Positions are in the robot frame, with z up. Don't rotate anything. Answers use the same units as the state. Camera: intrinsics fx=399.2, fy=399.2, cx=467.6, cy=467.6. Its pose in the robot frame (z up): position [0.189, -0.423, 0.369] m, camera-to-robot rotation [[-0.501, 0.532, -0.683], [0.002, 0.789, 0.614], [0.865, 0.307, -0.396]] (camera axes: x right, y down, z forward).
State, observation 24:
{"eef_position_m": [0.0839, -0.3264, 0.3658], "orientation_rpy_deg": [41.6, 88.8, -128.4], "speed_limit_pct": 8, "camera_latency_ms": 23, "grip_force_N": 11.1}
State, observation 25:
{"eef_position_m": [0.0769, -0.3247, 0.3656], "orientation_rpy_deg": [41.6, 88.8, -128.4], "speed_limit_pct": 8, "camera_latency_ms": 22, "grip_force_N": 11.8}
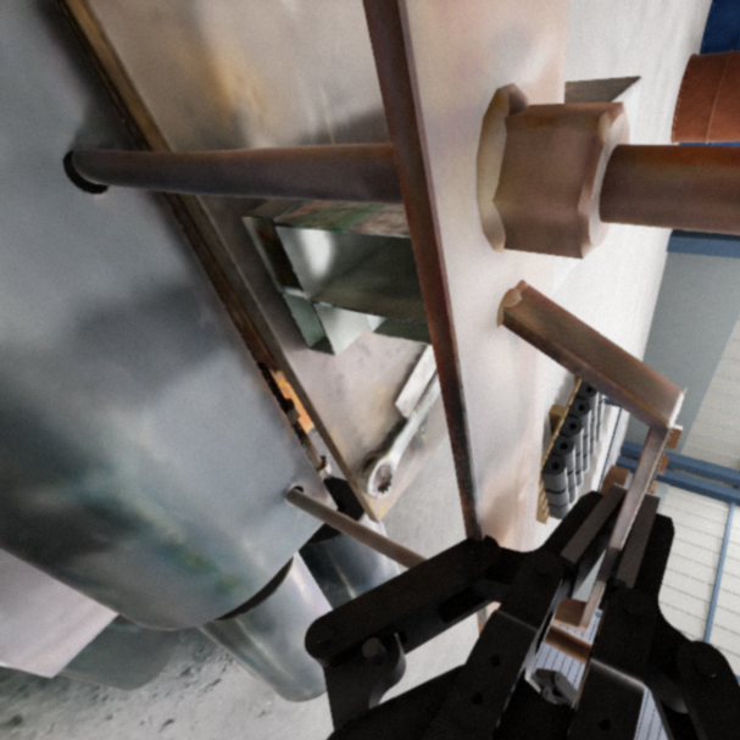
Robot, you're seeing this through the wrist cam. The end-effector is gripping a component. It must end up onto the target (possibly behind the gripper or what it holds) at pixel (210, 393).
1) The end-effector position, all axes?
[0.0769, -0.3247, 0.3656]

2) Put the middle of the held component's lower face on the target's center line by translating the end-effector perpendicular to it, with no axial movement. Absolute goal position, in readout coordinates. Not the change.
[0.0825, -0.3195, 0.3656]

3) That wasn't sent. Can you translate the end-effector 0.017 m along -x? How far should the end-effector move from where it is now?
[-0.0170, 0.0000, 0.0000]
